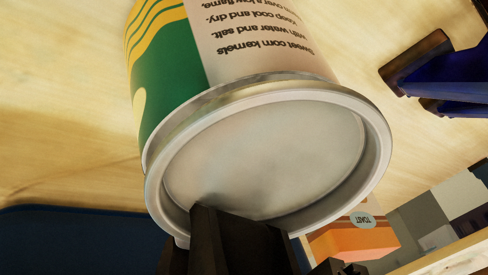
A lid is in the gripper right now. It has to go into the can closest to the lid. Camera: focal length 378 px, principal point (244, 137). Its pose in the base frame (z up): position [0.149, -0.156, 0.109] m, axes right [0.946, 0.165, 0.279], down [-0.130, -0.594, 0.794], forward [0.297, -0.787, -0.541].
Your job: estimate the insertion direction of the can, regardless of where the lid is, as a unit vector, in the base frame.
[0.00, 0.00, -1.00]
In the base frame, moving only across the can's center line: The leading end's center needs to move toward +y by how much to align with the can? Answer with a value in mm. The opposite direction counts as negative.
-5
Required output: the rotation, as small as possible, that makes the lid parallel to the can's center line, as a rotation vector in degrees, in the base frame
[8, 6, 0]
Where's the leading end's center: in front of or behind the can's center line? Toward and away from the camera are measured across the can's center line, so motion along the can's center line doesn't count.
In front
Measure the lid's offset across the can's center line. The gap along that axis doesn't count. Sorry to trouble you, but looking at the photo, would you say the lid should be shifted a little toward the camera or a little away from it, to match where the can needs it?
away
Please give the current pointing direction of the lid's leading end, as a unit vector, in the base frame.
[0.11, -0.13, -0.99]
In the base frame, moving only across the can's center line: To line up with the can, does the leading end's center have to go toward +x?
No
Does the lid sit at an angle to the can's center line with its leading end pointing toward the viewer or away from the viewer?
Away
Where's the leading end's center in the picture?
(264, 161)
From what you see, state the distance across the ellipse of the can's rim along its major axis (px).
208 px
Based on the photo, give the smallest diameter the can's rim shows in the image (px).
110 px
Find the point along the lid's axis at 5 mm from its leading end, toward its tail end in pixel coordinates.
(269, 175)
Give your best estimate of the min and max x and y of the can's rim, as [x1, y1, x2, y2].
[147, 74, 345, 199]
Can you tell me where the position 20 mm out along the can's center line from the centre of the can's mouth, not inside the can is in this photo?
(271, 207)
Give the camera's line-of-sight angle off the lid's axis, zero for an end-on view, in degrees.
52°
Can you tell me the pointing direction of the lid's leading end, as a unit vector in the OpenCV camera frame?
[-0.20, -0.72, 0.67]
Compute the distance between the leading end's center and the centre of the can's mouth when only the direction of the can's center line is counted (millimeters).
8 mm
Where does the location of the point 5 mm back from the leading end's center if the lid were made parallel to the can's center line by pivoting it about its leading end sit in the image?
(270, 176)
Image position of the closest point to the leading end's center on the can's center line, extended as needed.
(258, 170)
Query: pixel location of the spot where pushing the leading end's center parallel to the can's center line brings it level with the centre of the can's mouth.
(256, 138)
